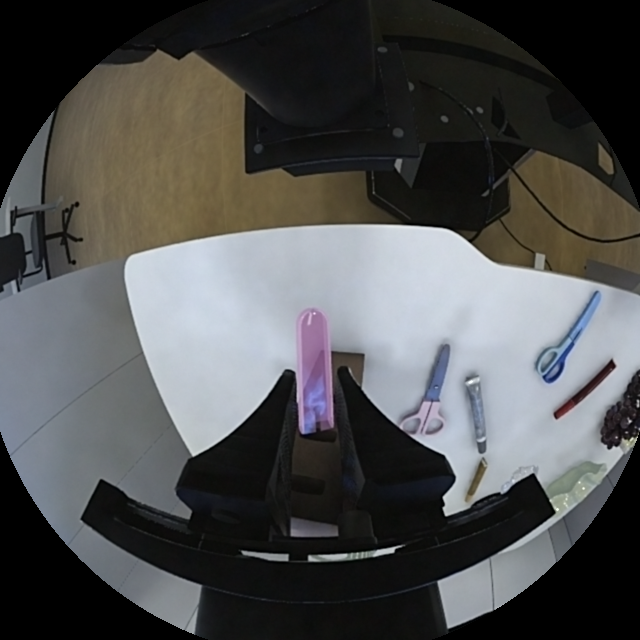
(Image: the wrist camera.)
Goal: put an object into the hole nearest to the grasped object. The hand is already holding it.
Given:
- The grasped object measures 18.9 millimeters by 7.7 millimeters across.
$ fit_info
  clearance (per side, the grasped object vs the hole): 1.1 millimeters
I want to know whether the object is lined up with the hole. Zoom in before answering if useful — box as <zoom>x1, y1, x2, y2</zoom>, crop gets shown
<zoom>260, 320, 410, 470</zoom>
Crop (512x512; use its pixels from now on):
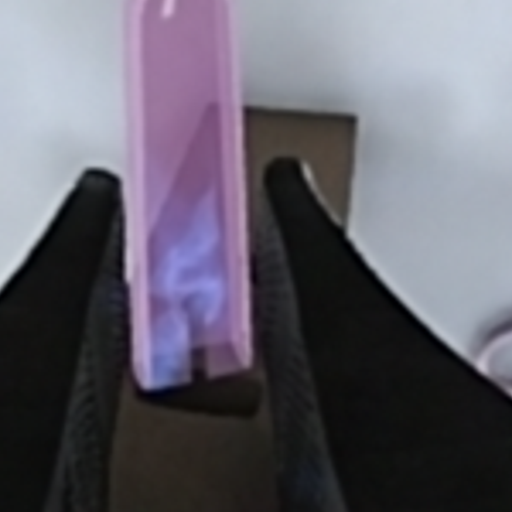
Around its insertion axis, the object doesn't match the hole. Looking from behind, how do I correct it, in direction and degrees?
Clockwise by 28.4°
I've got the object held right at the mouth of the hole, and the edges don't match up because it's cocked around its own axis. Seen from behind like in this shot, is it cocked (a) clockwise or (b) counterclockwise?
b
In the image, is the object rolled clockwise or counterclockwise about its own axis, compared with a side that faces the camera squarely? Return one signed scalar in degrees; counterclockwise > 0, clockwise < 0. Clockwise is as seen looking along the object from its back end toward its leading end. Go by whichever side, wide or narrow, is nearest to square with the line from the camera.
14.0
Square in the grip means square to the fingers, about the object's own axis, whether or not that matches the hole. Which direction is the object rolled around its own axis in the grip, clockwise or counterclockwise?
counterclockwise
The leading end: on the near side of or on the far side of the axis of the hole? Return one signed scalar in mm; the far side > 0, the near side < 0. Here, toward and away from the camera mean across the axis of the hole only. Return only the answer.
2
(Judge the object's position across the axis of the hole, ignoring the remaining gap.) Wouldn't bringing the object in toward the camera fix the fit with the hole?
Yes
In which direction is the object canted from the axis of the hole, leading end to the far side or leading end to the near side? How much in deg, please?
1.4° to the near side
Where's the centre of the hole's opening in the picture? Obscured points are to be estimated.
[198, 391]
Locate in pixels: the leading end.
[192, 364]
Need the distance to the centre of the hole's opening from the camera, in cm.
13.8 cm
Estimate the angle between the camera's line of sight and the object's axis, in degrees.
44.1
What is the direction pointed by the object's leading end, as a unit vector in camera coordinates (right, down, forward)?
[0.02, 0.94, 0.34]
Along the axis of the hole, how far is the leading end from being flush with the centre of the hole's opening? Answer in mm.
5 mm
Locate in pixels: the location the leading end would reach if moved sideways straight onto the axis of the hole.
[198, 371]
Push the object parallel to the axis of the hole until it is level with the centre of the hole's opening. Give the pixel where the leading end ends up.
[193, 383]
